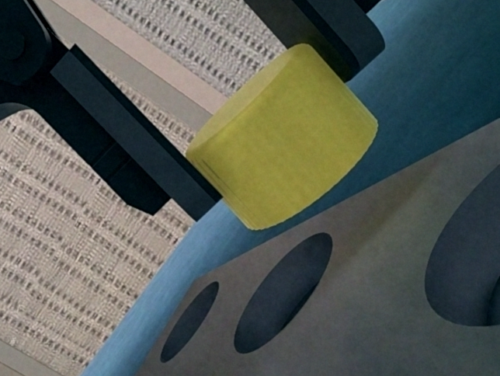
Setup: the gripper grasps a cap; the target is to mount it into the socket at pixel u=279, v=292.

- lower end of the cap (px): (307, 175)
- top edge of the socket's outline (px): (328, 233)
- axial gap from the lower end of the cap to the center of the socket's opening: 12 mm
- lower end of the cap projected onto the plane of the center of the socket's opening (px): (357, 210)
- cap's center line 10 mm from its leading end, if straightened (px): (265, 145)
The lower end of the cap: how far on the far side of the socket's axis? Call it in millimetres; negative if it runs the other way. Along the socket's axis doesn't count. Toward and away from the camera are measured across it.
-5
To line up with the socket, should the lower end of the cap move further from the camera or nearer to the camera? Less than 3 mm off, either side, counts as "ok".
further
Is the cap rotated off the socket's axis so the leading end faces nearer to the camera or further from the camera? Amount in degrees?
5° further
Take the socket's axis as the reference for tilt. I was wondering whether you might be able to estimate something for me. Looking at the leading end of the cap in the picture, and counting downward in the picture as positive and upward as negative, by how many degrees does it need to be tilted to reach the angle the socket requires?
-11°
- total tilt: 12°
